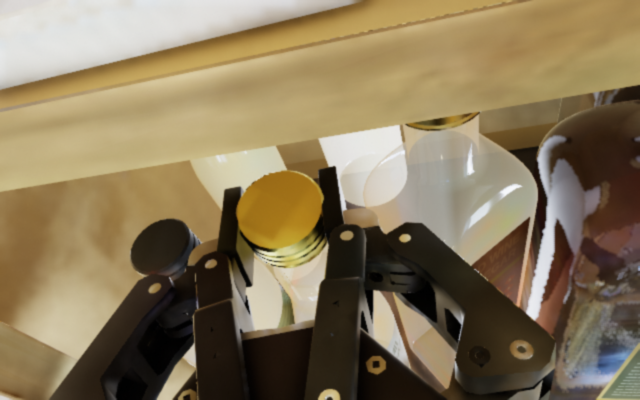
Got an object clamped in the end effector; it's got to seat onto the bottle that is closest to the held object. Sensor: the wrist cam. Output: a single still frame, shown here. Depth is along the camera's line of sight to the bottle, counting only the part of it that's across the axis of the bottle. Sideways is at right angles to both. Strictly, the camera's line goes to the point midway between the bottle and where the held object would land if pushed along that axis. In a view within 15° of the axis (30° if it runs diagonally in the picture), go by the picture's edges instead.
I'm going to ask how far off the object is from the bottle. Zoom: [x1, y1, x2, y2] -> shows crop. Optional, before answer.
[210, 150, 400, 340]
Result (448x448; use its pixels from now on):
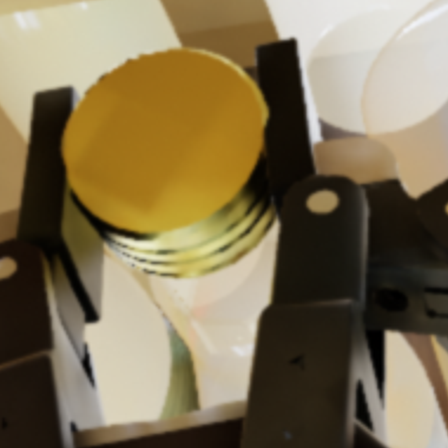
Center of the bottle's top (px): [231, 256]
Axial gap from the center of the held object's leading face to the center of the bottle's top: 22.6 mm
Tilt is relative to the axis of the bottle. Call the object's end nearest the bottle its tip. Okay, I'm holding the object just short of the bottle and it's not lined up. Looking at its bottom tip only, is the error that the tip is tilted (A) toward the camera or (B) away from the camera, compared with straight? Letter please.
B
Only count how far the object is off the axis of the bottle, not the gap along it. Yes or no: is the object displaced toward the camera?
No
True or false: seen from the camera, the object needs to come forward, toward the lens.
True
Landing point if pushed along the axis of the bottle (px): [225, 249]
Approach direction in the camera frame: [0.25, 0.58, 0.77]
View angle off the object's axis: 29 degrees
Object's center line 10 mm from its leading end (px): [174, 158]
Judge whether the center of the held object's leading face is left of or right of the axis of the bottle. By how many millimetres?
Left, 0.3 mm
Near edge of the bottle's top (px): [269, 323]
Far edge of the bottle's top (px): [197, 195]
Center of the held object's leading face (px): [188, 184]
